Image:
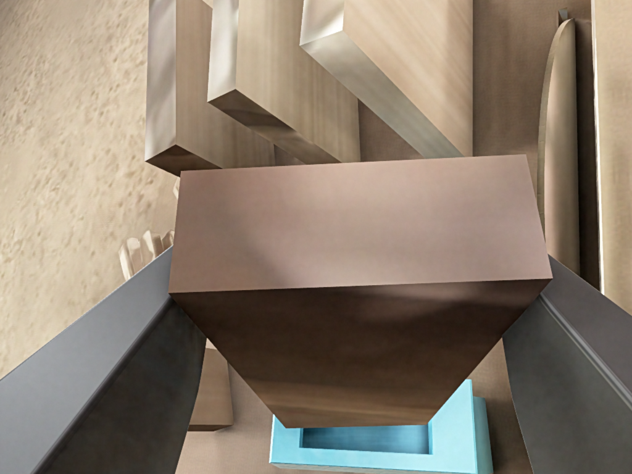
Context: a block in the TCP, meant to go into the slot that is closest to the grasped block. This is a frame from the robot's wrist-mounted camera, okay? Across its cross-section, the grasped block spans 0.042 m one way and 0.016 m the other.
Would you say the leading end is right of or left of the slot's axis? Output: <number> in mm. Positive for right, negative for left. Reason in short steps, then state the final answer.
Leading end at [354, 399], slot at [365, 423]
Gap along the axis ≈ 16.3 mm
Pushed straight in, it lands at [354, 407]
Its miss has a component of 10.5 px left
Scale that way ≈ 3.04 px/mm
Offset = 10.5 / 3.04 = 3.5 mm
Answer: -3.5
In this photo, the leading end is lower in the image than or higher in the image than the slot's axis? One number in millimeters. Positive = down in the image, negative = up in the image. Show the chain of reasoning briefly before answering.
Leading end at [354, 399], slot at [365, 423]
Gap along the axis ≈ 16.3 mm
Pushed straight in, it lands at [354, 407]
Its miss has a component of 16.0 px up in the image
Scale that way ≈ 3.15 px/mm
Offset = 16.0 / 3.15 = 5.1 mm
Answer: -5.1
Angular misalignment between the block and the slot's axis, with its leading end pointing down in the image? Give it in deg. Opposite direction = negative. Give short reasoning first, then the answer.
Leading end at [354, 399]
50 mm back along its center line: [354, 360]
If it were straight, that would be at [353, 360]
The difference has a component of 0.1 px up in the image
At about 4.43 px/mm, that's 0.1 / 4.43 = 0.0 mm
Its tail end leans asin(0.0 / 50) = 0° that way
Answer: 0
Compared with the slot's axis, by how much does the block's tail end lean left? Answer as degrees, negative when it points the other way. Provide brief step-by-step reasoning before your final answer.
Leading end at [354, 399]
50 mm back along its center line: [354, 360]
If it were straight, that would be at [353, 360]
The difference has a component of 1.1 px right
At about 4.45 px/mm, that's 1.1 / 4.45 = 0.2 mm
Its tail end leans asin(0.2 / 50) = 0° that way
Answer: 0
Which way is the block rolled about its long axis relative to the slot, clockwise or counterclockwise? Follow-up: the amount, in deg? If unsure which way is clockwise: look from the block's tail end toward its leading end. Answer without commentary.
counterclockwise, 4°
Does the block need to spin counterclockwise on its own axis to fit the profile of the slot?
no
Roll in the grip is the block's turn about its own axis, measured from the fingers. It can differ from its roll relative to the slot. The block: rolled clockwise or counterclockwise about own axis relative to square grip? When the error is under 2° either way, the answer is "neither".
counterclockwise
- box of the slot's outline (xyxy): [298, 394, 433, 454]
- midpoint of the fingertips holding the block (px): [342, 273]
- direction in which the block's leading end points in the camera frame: [0.06, 0.44, 0.90]
